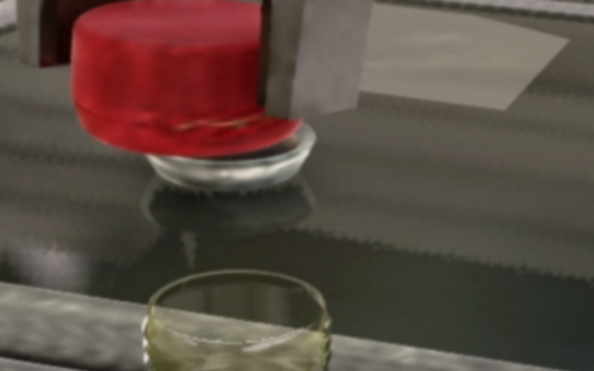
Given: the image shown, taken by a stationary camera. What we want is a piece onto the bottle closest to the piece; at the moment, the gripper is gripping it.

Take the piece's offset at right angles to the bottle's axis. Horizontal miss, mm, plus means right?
-6.3 mm
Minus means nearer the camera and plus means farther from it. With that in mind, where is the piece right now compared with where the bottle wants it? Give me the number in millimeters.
+18.9 mm
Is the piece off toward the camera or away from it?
away
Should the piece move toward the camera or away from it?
toward
